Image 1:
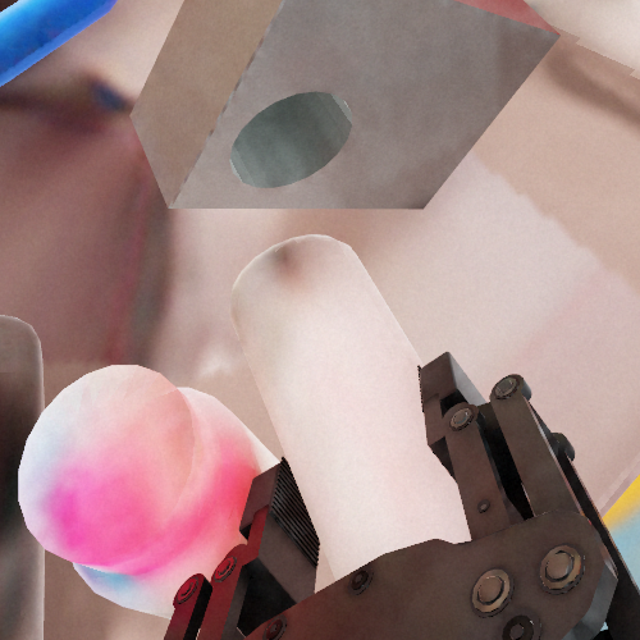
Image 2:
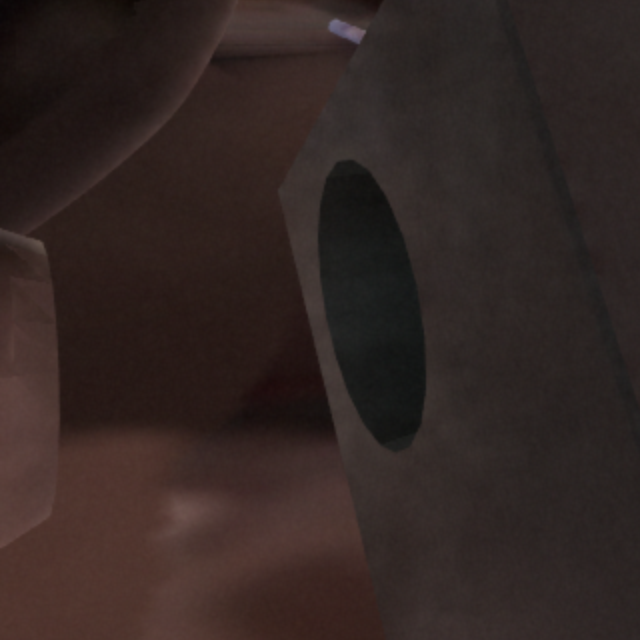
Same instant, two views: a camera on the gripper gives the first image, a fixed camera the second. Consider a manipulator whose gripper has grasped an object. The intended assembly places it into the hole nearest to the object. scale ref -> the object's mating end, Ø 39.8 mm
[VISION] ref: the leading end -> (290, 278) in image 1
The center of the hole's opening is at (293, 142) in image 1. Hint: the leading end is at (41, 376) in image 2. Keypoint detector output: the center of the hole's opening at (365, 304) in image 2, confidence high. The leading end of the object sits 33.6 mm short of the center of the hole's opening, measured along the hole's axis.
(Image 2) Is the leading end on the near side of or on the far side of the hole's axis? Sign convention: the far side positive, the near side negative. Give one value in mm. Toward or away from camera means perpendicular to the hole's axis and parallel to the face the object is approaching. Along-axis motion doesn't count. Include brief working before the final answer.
Image 2: leading end at (41, 376), hole at (365, 304)
Image 1: leading end at (290, 278), hole at (293, 142)
Let g be the gap along the axis, d the offset away from image 2's camera, and s the offset downward in image 2
s ≈ -0.3 mm
In image 2 it looks 39.0 mm out along the axis: 0.96 g + 0.29 d = 39.0
In image 1 it looks -20.9 mm across the axis (right is positive): -0.88 d + 0.48 s = -20.9
Solving: g = 33.5 mm, d = 23.6 mm
Final answer: 23.6

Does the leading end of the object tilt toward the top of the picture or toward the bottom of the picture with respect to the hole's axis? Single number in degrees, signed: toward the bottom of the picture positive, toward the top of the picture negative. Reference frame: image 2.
6

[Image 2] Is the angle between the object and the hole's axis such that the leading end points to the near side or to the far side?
far side
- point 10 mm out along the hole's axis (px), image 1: (307, 165)
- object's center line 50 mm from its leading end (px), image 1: (369, 433)
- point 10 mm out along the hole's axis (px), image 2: (285, 323)
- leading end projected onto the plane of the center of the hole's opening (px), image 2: (319, 313)
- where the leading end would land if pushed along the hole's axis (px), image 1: (247, 194)
